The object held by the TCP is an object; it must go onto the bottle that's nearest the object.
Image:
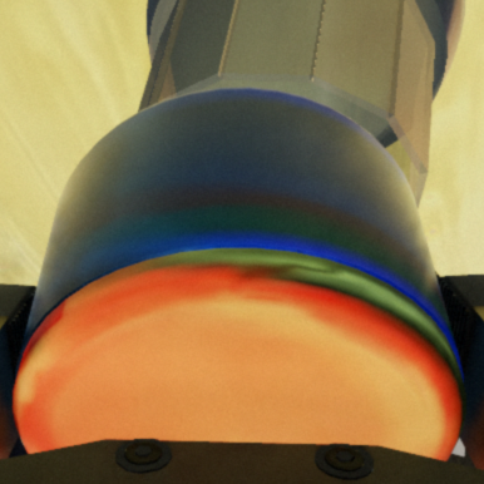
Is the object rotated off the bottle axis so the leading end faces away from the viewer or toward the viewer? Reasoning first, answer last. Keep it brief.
If it were straight, the object would be seen about 57° from end-on
It's seen about 39° from end-on
Its rear end leans 57 - 39 = 18° toward the viewer, so its leading end points away from the viewer
Final answer: away

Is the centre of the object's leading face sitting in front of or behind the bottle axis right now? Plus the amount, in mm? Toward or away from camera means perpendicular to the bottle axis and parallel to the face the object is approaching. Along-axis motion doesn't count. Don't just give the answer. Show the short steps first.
Leading end at (232, 257), bottle at (269, 191)
Gap along the axis ≈ 17.4 mm
Pushed straight on, it lands at (247, 180)
Its miss has a component of 6.5 px toward the viewer
Scale that way ≈ 3.42 px/mm
Offset = 6.5 / 3.42 = 1.9 mm
Final answer: in front, 1.9 mm

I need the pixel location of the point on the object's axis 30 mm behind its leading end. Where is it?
(233, 386)

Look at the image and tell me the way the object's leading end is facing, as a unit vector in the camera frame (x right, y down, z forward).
[0.05, -0.73, 0.68]
